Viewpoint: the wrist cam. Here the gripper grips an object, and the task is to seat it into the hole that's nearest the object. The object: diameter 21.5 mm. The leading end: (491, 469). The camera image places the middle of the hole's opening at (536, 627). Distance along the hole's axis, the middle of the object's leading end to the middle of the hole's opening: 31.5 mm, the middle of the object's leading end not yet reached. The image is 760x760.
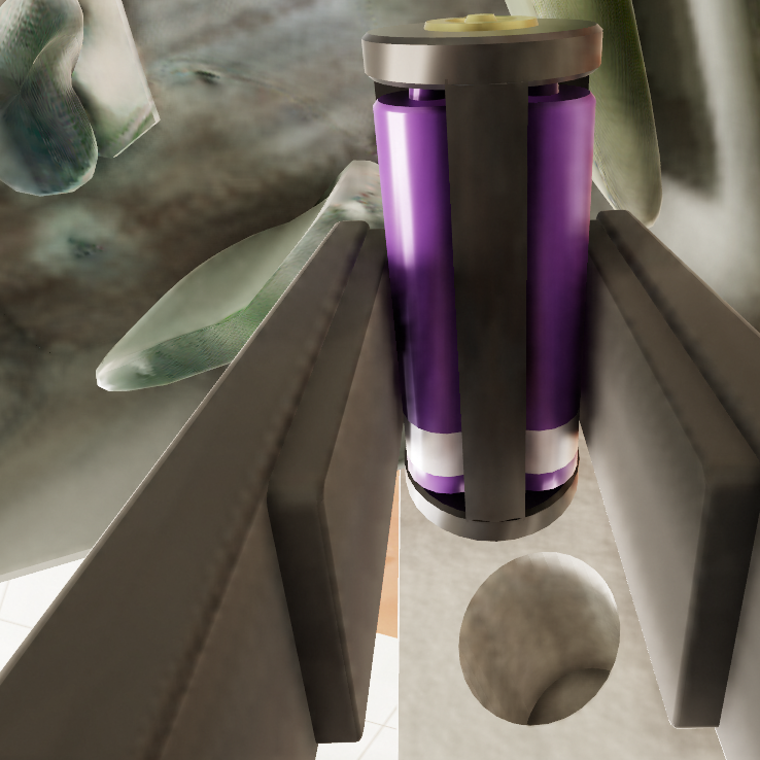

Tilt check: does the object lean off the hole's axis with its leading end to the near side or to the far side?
far side
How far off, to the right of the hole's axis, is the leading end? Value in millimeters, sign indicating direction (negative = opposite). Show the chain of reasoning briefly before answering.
Leading end at (491, 469), hole at (536, 627)
Gap along the axis ≈ 31.5 mm
Pushed straight in, it lands at (561, 626)
Its miss has a component of 23.1 px right
Scale that way ≈ 6.92 px/mm
Offset = 23.1 / 6.92 = 3.3 mm
=> 3.3
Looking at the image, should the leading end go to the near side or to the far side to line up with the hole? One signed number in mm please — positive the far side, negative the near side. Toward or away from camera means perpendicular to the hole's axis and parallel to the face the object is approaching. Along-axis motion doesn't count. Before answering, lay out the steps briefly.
Leading end at (491, 469), hole at (536, 627)
Gap along the axis ≈ 31.5 mm
Pushed straight in, it lands at (561, 626)
Its miss has a component of 10.6 px to the near side
Scale that way ≈ 6.7 px/mm
Offset = 10.6 / 6.7 = 1.6 mm
=> 1.6
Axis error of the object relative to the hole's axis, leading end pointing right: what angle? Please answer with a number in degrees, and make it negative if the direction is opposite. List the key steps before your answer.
Leading end at (491, 469)
50 mm back along its center line: (481, 60)
If it were straight, that would be at (323, 91)
The difference has a component of 149.8 px right
At about 10.48 px/mm, that's 149.8 / 10.48 = 14.3 mm
Its tail end leans asin(14.3 / 50) = 17° that way, so its leading end points left
=> -17
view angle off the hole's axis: 35°
